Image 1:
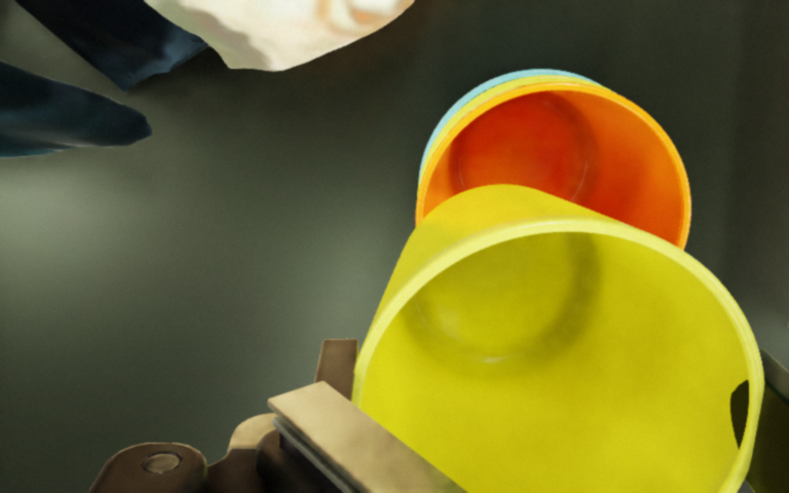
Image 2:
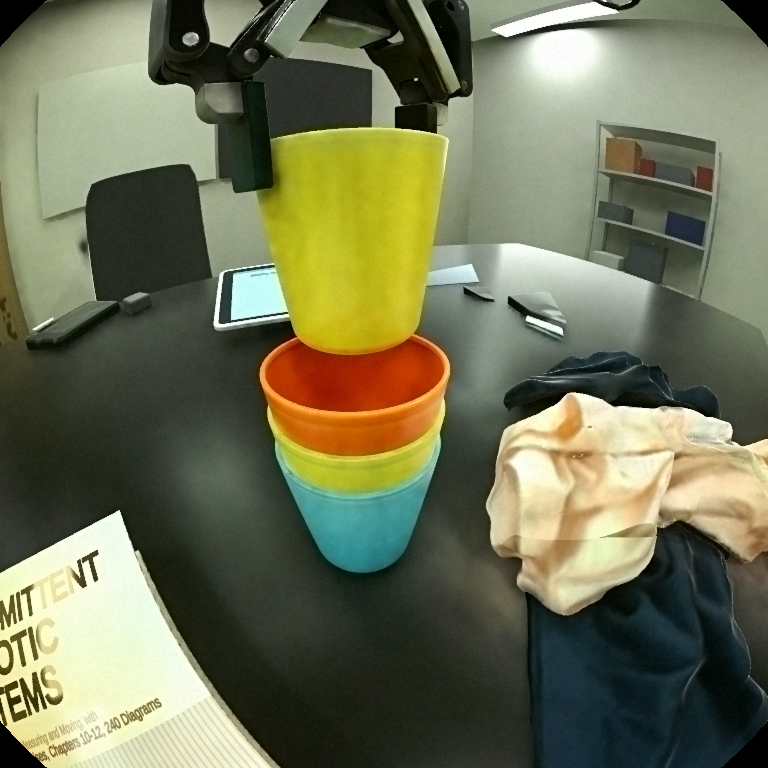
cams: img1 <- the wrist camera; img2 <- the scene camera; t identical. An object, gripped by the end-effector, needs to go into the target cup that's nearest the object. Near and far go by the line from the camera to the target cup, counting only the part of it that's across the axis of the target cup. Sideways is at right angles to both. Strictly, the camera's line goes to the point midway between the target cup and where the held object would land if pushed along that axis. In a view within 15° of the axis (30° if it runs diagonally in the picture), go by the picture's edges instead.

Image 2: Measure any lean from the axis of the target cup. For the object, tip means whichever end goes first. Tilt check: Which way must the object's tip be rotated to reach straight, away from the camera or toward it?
The tip must be rotated 3° toward the camera.

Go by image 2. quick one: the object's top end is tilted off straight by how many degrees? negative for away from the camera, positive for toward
+3°

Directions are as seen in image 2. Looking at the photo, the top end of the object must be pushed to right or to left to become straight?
right

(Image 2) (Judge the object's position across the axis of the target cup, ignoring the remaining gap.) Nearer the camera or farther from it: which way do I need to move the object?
Nearer the camera.

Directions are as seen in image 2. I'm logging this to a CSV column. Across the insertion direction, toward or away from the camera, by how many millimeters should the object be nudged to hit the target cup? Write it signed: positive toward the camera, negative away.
22.4

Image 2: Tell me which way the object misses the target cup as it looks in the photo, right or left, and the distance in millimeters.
Right, 1.3 millimeters

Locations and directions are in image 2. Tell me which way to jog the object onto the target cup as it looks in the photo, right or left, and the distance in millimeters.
Left, 1.3 millimeters
